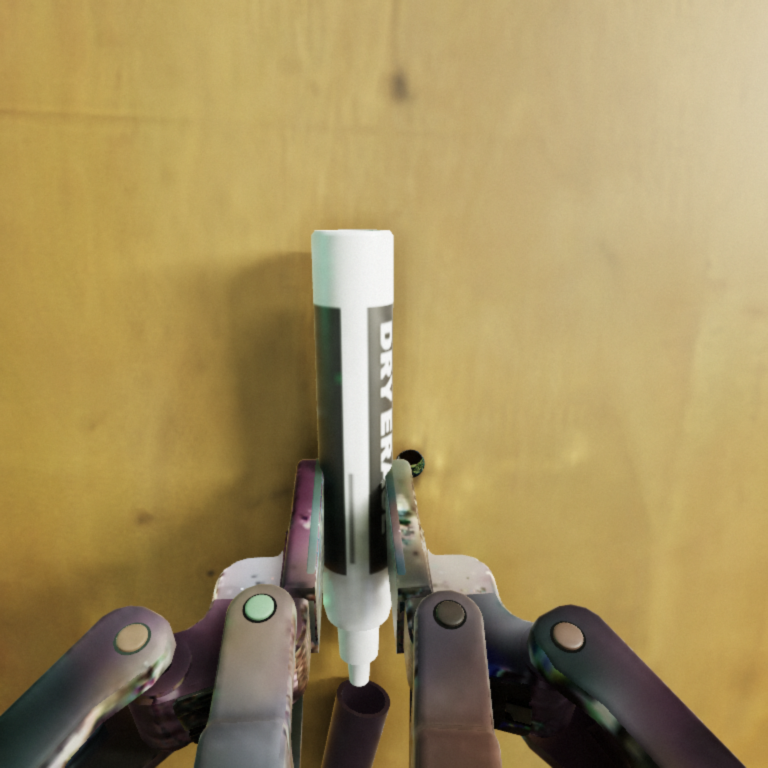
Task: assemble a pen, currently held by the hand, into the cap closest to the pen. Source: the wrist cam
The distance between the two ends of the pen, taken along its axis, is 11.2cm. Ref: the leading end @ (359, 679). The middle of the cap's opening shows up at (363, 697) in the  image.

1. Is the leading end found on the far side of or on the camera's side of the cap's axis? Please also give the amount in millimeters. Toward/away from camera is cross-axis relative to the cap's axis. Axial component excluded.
1.5 mm to the camera's side
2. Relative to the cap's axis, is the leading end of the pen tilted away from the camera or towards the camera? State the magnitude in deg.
5.9° away
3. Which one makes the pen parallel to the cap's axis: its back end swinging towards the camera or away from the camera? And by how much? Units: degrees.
5.9° away
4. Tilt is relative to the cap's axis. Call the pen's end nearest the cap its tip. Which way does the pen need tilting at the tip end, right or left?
Left
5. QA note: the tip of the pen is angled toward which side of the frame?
Right
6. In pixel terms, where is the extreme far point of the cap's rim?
(367, 682)
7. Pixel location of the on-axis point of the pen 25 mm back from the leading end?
(357, 594)
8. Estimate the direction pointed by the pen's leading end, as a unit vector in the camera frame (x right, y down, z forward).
[0.00, 0.96, 0.26]
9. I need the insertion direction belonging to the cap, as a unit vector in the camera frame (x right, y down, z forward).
[-0.22, 0.96, 0.19]
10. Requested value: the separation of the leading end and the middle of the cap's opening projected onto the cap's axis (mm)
5.8
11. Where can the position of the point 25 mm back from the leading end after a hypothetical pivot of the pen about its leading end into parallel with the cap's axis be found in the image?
(380, 592)
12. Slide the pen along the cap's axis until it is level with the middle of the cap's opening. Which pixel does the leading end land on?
(354, 698)
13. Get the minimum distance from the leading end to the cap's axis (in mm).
2.7
